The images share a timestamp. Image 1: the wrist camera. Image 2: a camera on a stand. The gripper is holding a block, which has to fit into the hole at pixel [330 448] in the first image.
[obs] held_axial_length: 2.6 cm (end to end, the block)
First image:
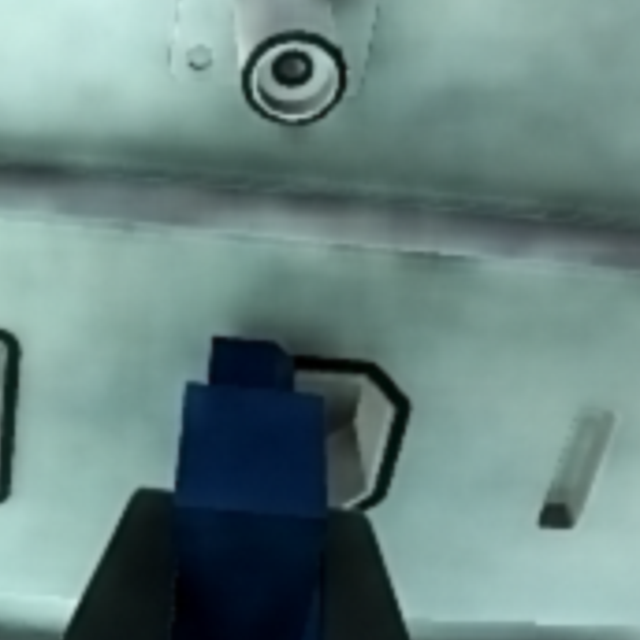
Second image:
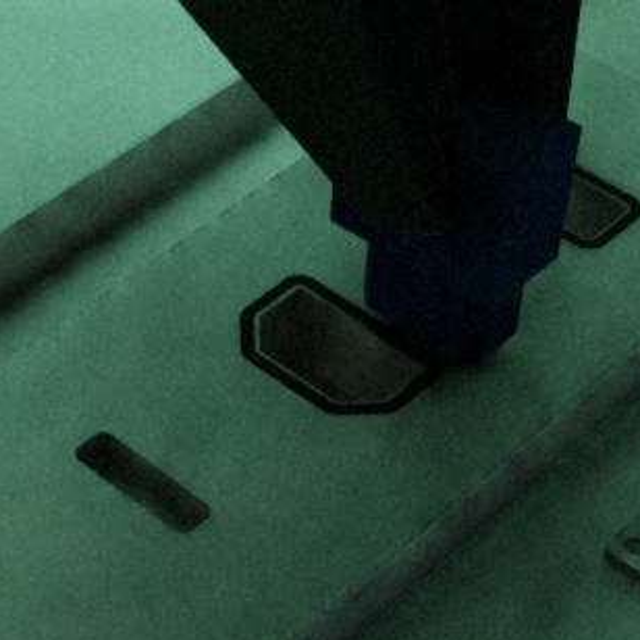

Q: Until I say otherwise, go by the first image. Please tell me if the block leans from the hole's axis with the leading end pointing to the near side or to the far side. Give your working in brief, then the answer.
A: Leading end at (245, 408)
20 mm back along its center line: (239, 552)
If it were straight, that would be at (259, 556)
The difference has a component of 4.8 px to the near side
At about 8.14 px/mm, that's 4.8 / 8.14 = 0.6 mm
Its back end leans asin(0.6 / 20) = 2° that way, so its leading end points to the far side
=> Far side
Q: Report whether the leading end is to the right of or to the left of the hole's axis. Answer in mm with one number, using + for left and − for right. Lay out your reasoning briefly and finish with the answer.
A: Leading end at (245, 408), hole at (330, 448)
Gap along the axis ≈ 2.6 mm
Pushed straight in, it lands at (244, 392)
Its miss has a component of 78.5 px left
Scale that way ≈ 10.12 px/mm
Offset = 78.5 / 10.12 = 7.8 mm
=> 7.8
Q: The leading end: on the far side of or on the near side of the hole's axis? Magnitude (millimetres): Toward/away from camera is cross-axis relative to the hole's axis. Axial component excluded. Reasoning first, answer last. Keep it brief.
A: The first image: leading end at (245, 408), hole at (330, 448)
The second image: leading end at (433, 314), hole at (329, 350)
Let g be the gap along the axis, d the offset away from the first image's camera, and s the offset to the right in the first image
s ≈ -7.8 mm
In the first image it looks -5.0 mm out along the axis: 0.66 g + 0.75 d + 0.03 s = -5.0
In the second image it looks 11.3 mm across the axis (right is positive): -0.88 d - 0.47 s = 11.3
Solving: g = 2.6 mm, d = -8.7 mm
=> Near side, 8.7 mm
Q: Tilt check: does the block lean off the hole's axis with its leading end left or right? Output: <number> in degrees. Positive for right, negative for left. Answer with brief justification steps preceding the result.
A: Leading end at (245, 408)
20 mm back along its center line: (239, 552)
If it were straight, that would be at (259, 556)
The difference has a component of 18.6 px left
At about 11.69 px/mm, that's 18.6 / 11.69 = 1.6 mm
Its back end leans asin(1.6 / 20) = 5° that way, so its leading end points right
=> 5
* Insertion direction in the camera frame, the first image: [-0.06, -0.55, 0.83]
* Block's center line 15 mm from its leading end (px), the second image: (448, 201)
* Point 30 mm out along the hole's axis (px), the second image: (328, 123)
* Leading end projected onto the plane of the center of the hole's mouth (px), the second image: (432, 332)
